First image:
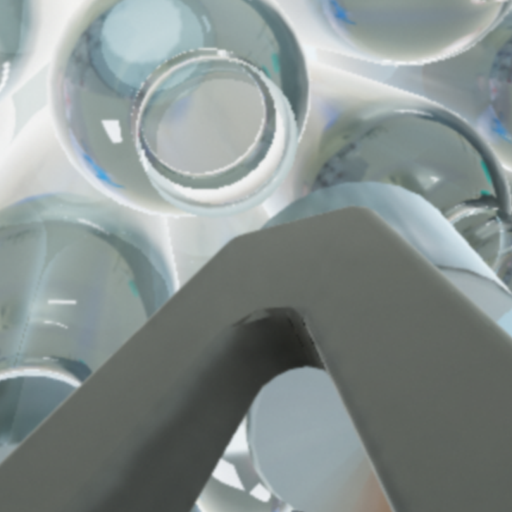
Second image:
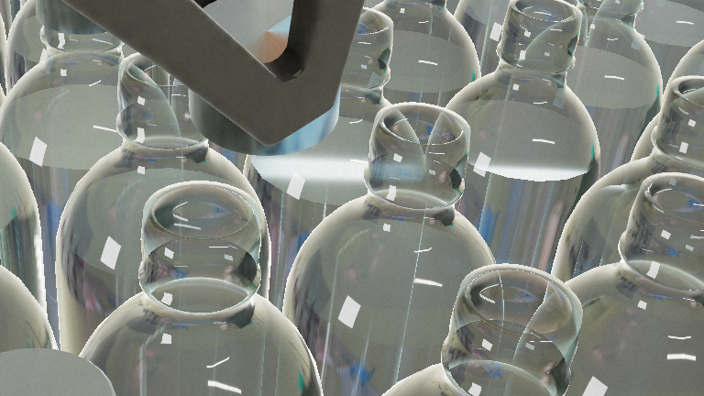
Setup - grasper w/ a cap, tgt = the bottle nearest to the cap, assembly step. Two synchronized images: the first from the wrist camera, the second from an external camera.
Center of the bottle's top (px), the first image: [222, 142]
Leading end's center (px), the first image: [348, 291]
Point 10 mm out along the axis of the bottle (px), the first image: [233, 158]
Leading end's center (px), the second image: [264, 108]
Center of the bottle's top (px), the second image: [202, 211]
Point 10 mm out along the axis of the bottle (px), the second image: [203, 170]
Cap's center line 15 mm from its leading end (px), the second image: [266, 40]
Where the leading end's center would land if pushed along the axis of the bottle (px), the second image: [256, 240]
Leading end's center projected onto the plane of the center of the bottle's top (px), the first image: [282, 206]

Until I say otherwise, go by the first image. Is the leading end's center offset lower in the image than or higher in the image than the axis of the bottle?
Lower

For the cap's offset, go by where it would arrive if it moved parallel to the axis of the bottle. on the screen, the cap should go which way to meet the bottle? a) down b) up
b

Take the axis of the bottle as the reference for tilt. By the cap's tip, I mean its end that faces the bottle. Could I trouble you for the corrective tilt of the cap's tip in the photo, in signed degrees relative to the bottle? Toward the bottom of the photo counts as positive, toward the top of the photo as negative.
+9°

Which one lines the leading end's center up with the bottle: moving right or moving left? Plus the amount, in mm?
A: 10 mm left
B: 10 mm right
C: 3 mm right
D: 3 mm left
A

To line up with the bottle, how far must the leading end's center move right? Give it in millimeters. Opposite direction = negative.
-10

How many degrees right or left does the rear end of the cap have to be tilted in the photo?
4° right.

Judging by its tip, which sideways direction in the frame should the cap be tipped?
Left

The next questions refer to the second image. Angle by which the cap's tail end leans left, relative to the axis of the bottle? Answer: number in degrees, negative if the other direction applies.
2

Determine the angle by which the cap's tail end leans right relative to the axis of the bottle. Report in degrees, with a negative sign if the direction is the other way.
-2
